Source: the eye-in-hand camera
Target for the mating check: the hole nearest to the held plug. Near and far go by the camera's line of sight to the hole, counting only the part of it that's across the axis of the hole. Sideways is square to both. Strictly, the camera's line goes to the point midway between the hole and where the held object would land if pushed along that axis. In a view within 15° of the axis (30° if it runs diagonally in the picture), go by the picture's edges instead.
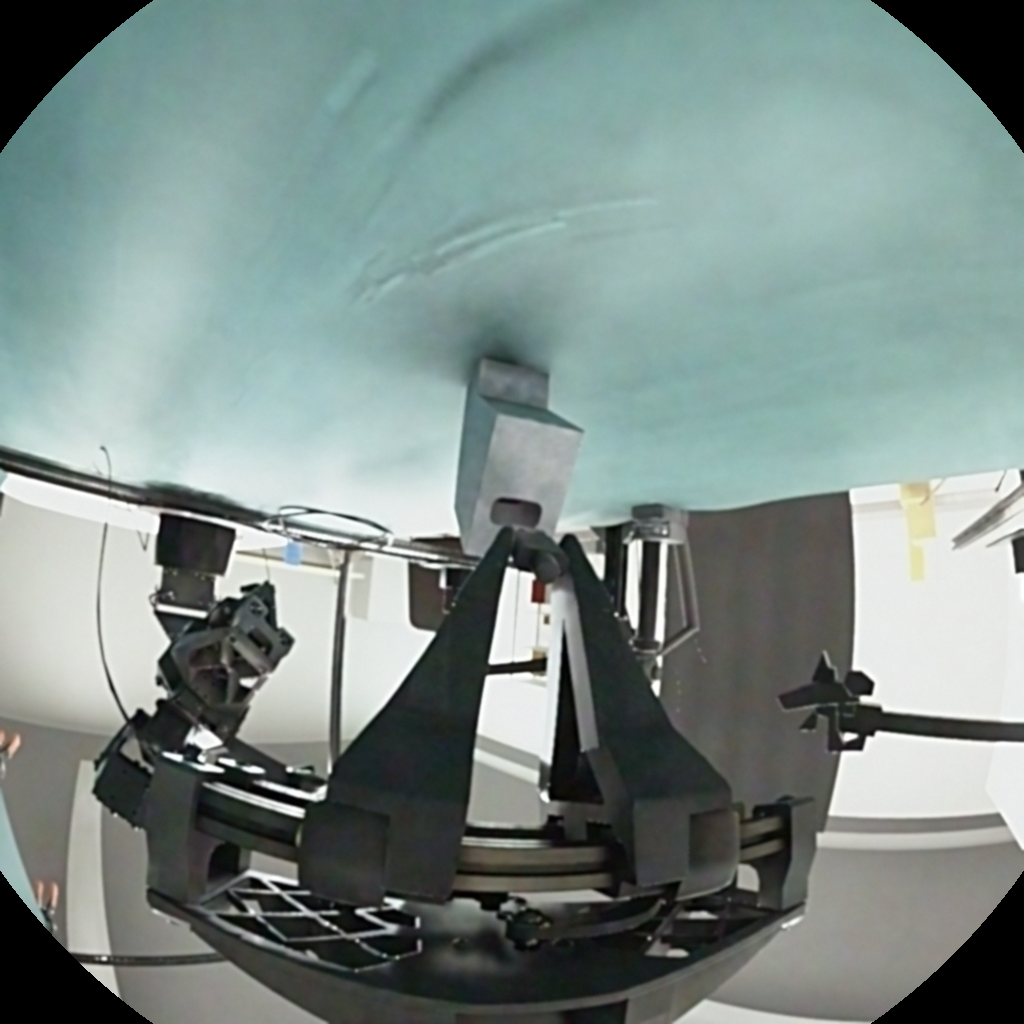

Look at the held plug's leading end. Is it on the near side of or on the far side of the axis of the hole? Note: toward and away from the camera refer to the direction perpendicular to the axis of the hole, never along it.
Far side
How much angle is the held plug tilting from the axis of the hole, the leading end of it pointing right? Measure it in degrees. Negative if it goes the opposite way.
0
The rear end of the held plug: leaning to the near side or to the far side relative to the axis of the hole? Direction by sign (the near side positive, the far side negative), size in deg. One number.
13
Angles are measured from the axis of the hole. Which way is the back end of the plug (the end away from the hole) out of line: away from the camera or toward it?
Toward it
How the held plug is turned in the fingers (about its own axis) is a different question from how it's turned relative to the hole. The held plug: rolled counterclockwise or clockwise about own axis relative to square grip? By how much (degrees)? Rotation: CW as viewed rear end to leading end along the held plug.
Clockwise, 1 deg
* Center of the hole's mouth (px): [516, 513]
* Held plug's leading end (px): [525, 533]
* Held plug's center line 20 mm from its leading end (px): [535, 552]
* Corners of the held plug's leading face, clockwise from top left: [509, 523], [545, 530], [541, 543], [506, 536]
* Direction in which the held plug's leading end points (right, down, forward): [-0.11, -0.21, 0.97]
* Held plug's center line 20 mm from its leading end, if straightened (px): [543, 563]
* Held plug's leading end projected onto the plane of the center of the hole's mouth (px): [522, 528]
